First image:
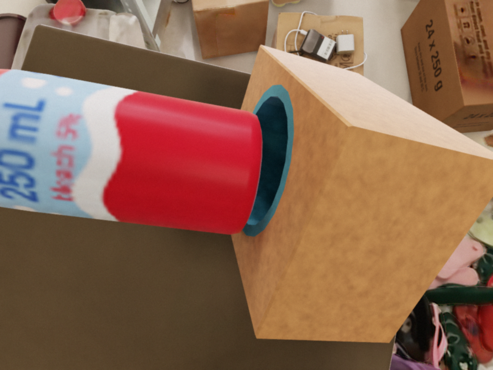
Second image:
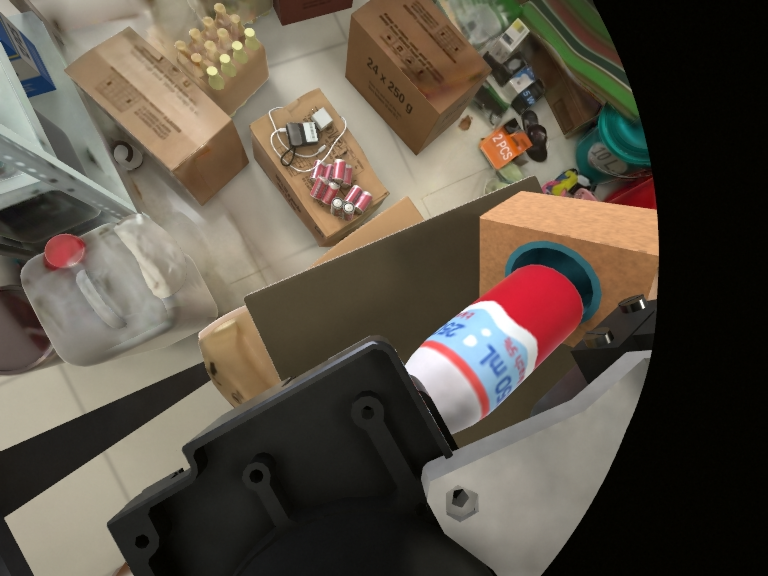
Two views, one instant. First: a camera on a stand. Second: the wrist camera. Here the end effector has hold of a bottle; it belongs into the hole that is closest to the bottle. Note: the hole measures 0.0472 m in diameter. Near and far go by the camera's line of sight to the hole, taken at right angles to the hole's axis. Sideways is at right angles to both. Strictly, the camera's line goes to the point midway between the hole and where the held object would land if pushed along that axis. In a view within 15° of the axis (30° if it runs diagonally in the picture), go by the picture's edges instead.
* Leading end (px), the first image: [248, 174]
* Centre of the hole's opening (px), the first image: [259, 160]
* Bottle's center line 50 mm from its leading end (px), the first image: [108, 153]
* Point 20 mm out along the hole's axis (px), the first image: [206, 150]
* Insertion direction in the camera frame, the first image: [0.94, 0.16, 0.30]
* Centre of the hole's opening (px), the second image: [548, 285]
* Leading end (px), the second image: [546, 296]
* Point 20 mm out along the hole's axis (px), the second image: [531, 302]
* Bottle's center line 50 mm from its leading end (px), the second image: [491, 344]
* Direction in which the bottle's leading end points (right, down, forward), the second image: [0.76, -0.49, 0.42]
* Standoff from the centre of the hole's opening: 2.5 mm
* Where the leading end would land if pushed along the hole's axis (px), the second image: [548, 294]
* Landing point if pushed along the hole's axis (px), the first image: [255, 175]
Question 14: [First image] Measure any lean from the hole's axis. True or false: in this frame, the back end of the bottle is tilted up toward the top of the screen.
False
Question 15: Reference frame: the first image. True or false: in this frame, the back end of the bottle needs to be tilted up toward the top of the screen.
True
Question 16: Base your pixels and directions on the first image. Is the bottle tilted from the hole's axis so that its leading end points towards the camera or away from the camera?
Towards
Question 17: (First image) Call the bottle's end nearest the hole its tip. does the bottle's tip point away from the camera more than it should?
no
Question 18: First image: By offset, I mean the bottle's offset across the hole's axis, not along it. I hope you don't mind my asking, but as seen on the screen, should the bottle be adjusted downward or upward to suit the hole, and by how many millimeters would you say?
Upward, 5.8 mm
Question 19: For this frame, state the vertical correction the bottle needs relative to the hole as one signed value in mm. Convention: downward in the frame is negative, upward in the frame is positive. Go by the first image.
+5.8 mm
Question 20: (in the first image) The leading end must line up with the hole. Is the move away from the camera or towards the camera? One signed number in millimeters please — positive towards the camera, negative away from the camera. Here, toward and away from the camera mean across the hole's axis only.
1.9
